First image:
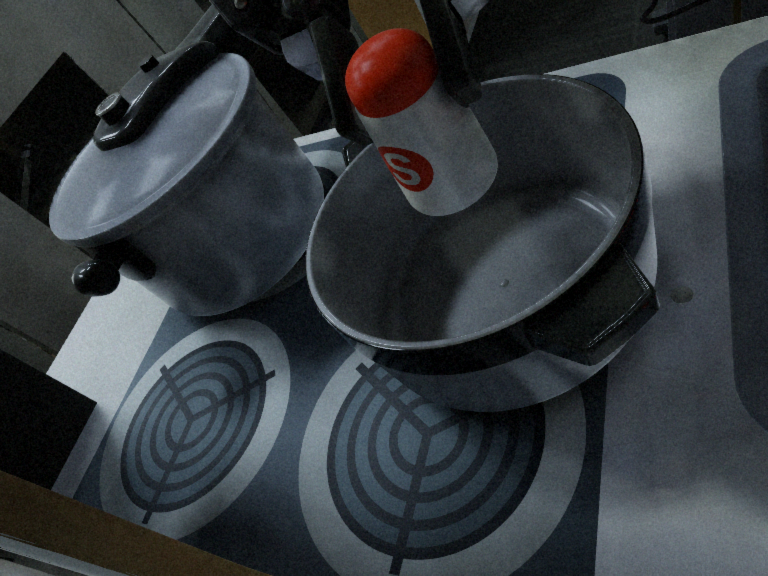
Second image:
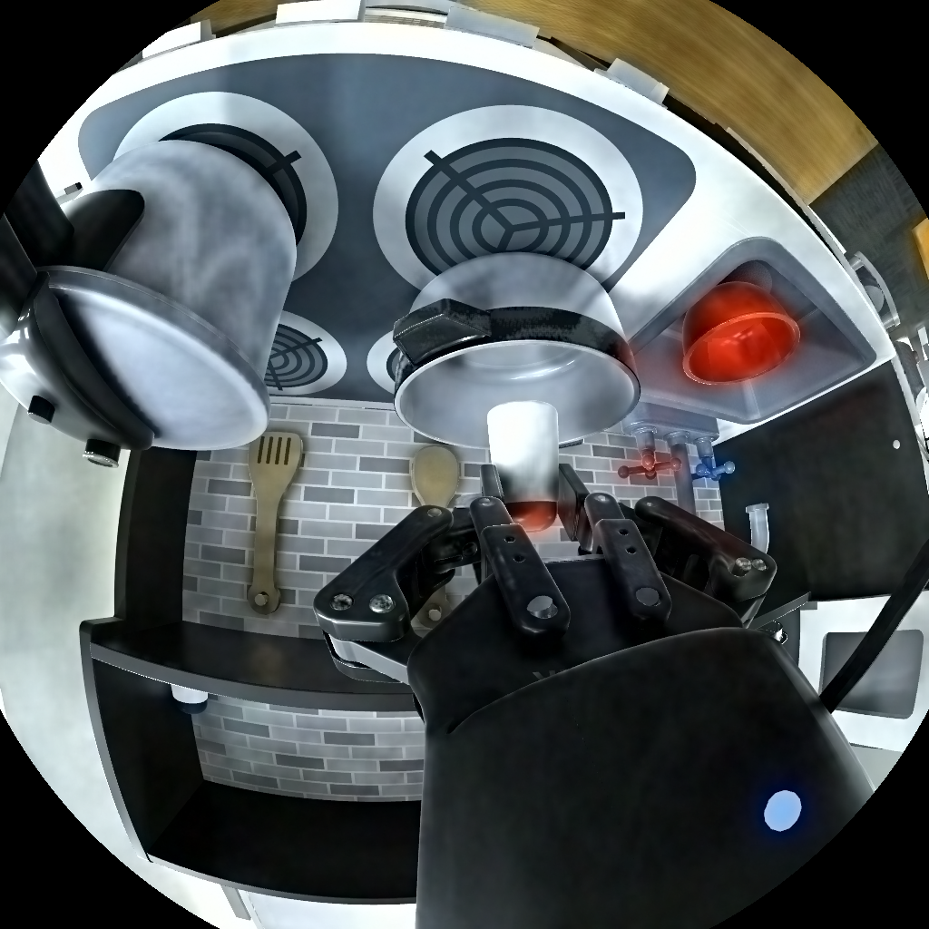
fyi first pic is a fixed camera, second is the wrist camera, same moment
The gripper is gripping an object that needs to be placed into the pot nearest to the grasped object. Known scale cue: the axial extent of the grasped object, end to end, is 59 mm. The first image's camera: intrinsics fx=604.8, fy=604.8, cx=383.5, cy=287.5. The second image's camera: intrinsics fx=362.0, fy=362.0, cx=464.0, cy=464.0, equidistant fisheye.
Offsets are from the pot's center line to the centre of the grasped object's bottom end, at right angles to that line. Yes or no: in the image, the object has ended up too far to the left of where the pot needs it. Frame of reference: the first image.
No
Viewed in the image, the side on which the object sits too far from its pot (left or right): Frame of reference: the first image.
Right
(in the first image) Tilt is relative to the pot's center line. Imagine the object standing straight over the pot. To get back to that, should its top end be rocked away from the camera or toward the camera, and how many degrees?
Away from the camera, 4 degrees.
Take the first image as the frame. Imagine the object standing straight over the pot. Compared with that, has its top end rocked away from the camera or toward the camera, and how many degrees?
Toward the camera, 4 degrees.
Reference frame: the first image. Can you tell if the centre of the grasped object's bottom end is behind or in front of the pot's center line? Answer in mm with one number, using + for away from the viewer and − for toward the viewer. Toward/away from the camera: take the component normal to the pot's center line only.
4.9
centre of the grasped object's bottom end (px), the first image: (452, 179)
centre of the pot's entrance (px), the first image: (453, 195)
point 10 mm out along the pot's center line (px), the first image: (441, 175)
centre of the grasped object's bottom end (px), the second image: (522, 411)
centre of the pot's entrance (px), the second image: (518, 412)
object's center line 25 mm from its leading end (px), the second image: (525, 461)
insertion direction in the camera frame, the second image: [-0.01, -0.96, 0.28]
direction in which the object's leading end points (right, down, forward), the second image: [-0.02, -0.98, 0.21]
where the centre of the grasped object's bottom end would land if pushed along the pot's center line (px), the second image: (521, 407)
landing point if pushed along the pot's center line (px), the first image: (455, 183)
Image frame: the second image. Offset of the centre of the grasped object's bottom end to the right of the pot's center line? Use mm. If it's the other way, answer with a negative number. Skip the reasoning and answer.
1.9
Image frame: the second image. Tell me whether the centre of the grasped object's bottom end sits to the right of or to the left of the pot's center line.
right
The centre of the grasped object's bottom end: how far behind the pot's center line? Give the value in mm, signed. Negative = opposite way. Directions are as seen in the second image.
-5.2
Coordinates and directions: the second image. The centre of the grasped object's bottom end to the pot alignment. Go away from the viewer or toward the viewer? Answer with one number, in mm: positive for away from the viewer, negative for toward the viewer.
5.2
